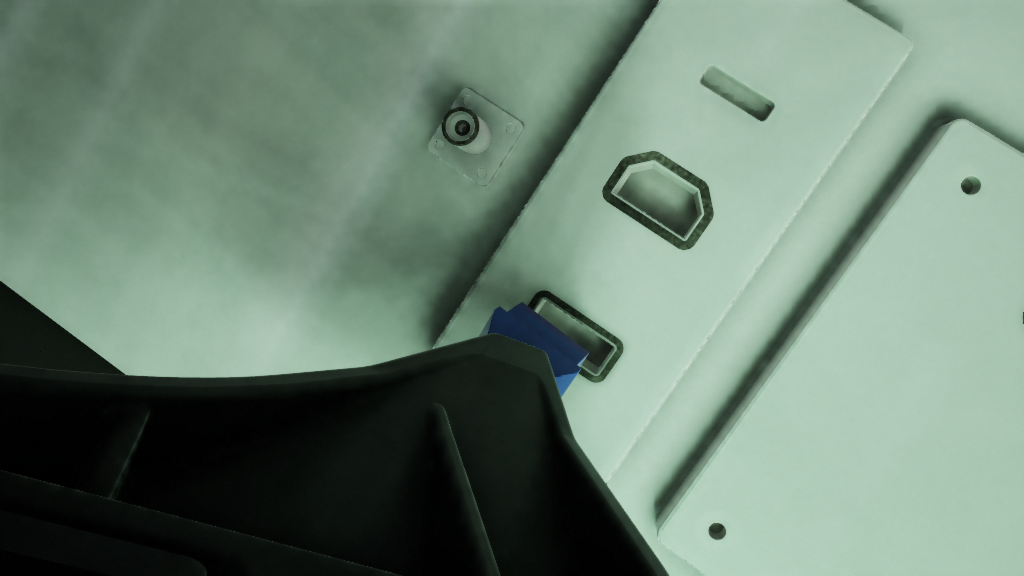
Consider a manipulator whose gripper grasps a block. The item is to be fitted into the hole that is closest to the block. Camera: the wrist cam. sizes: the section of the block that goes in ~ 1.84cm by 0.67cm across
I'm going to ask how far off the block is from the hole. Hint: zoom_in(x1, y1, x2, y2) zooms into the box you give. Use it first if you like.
zoom_in(490, 250, 680, 440)
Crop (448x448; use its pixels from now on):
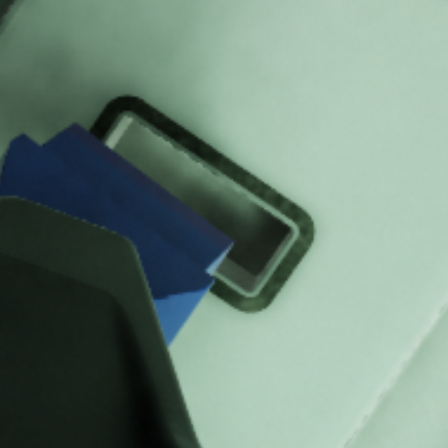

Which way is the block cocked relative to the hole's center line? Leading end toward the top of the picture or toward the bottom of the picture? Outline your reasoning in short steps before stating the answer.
Leading end at [137, 207]
10 mm back along its center line: [89, 247]
If it were straight, that would be at [123, 218]
The difference has a component of 29.9 px toward the bottom of the picture
At about 11.54 px/mm, that's 29.9 / 11.54 = 2.6 mm
Its back end leans asin(2.6 / 10) = 15° that way, so its leading end points toward the top of the picture
Answer: Up

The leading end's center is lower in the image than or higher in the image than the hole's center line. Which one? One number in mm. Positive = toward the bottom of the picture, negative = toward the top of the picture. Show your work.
Leading end at [137, 207], hole at [187, 203]
Gap along the axis ≈ 8.5 mm
Pushed straight in, it lands at [147, 198]
Its miss has a component of 4.9 px toward the top of the picture
Scale that way ≈ 10.44 px/mm
Offset = 4.9 / 10.44 = 0.5 mm
Answer: -0.5

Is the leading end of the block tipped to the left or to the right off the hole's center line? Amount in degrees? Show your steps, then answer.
Leading end at [137, 207]
10 mm back along its center line: [89, 247]
If it were straight, that would be at [123, 218]
The difference has a component of 35.1 px to the left
At about 11.48 px/mm, that's 35.1 / 11.48 = 3.1 mm
Its back end leans asin(3.1 / 10) = 18° that way, so its leading end points to the right
Answer: 18 degrees right
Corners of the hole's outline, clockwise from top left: [124, 116], [292, 230], [250, 291], [84, 177]
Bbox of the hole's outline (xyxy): [84, 116, 292, 291]
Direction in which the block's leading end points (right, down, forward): [0.45, -0.29, 0.84]
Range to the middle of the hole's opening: 17.9 cm
